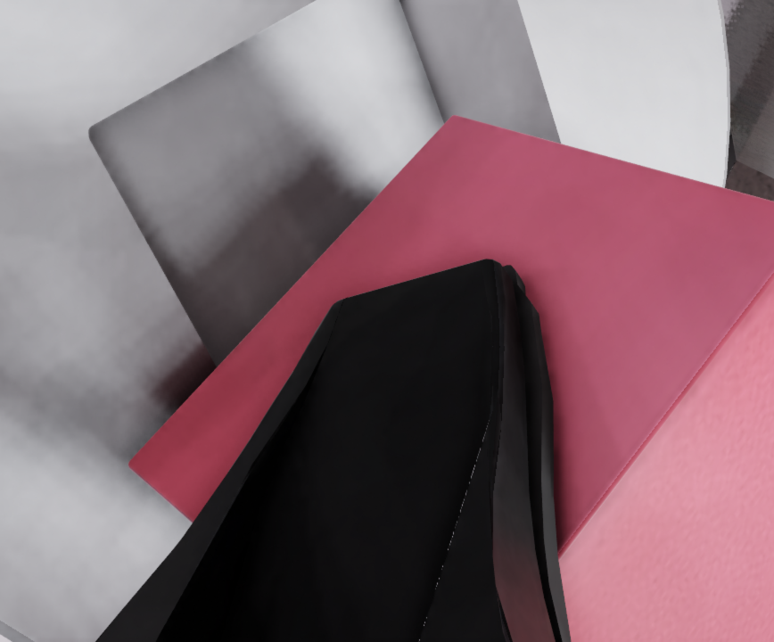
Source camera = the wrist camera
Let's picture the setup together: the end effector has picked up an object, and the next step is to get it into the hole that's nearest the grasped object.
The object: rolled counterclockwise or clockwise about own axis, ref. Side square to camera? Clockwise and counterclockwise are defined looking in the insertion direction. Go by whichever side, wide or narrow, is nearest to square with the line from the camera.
Clockwise
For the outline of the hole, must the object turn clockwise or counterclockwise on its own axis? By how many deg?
14.4° clockwise
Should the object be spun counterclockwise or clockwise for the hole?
Clockwise
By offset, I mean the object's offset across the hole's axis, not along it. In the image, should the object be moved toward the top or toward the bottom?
Top
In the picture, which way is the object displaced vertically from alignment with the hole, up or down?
Down
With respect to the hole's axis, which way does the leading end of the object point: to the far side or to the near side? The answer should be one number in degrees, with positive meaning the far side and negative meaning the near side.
+0.9
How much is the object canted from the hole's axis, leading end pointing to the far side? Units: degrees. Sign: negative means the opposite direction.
+0.9
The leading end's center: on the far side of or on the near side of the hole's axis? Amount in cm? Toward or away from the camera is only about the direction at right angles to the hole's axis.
1.4 cm to the far side
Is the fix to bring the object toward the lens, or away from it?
Toward the lens, 14 mm.
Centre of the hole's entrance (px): [390, 214]
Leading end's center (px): [419, 414]
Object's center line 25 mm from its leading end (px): [535, 478]
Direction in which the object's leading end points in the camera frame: [-0.66, -0.27, 0.71]
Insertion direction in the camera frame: [-0.67, -0.27, 0.70]
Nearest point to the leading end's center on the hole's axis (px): [422, 226]
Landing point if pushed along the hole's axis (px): [389, 398]
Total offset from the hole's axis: 2.7 cm
